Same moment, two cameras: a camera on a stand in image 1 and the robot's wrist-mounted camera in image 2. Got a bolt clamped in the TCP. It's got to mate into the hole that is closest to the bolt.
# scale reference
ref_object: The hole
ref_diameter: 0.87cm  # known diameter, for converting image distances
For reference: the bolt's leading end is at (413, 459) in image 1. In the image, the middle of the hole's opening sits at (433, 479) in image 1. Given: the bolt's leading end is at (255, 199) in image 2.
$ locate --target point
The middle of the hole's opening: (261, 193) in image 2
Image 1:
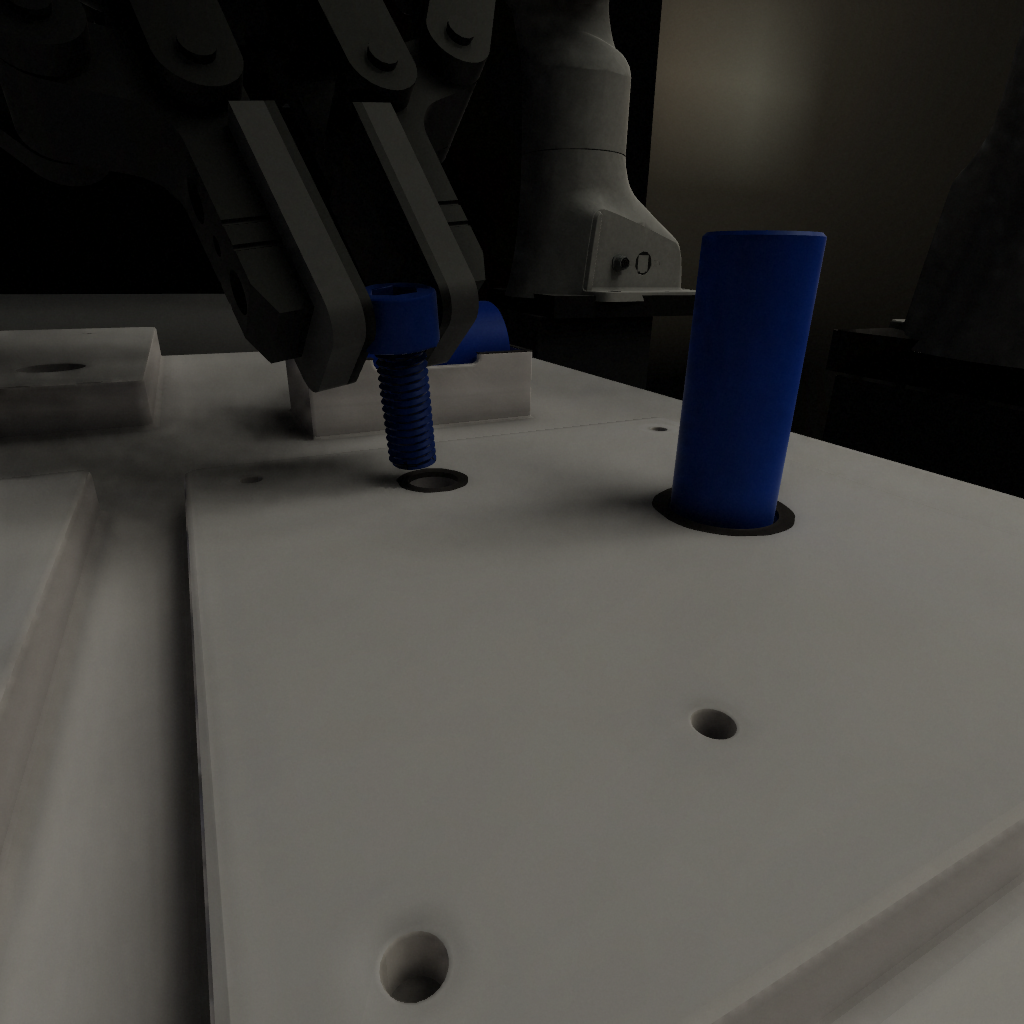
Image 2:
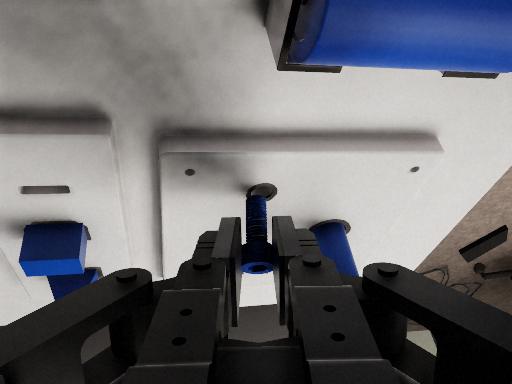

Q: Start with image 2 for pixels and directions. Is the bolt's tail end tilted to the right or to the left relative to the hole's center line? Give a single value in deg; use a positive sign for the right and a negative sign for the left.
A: -8
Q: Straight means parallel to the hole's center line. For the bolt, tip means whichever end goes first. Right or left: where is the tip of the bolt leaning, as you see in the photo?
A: right
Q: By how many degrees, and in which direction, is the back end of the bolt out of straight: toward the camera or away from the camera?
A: 5°, away from the camera
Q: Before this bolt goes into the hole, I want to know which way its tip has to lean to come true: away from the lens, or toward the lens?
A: Away from the lens
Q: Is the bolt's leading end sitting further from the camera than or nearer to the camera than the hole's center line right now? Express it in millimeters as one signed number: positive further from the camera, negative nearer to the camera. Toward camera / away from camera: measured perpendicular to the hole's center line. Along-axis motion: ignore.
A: -2
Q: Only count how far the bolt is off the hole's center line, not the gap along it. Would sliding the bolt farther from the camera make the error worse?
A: No
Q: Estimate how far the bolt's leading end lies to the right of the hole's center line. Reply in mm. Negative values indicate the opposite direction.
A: -3
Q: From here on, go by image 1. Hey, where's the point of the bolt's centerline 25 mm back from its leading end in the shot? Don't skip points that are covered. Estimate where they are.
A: (396, 313)
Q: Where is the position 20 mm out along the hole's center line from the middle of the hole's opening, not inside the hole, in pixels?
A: (429, 365)
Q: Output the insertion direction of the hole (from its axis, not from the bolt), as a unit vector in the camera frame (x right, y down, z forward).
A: [-0.02, 0.93, 0.37]
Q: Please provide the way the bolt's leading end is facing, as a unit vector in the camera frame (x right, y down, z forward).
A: [0.02, 0.86, 0.52]
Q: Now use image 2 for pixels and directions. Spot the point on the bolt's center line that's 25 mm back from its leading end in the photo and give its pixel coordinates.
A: (257, 259)
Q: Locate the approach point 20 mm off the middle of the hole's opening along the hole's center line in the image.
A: (270, 236)
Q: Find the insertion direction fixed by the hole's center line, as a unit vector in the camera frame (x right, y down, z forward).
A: [-0.15, -0.79, 0.59]
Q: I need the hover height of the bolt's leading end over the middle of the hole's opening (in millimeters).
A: 4 mm
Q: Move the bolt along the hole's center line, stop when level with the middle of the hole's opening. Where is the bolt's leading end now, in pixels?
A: (254, 191)
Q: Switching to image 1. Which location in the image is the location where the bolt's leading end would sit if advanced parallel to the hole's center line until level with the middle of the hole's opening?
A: (413, 480)
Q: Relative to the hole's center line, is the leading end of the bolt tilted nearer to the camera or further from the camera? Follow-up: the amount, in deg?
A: further, 9°
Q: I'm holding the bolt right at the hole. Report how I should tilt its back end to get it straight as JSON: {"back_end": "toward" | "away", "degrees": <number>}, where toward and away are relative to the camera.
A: {"back_end": "away", "degrees": 9}
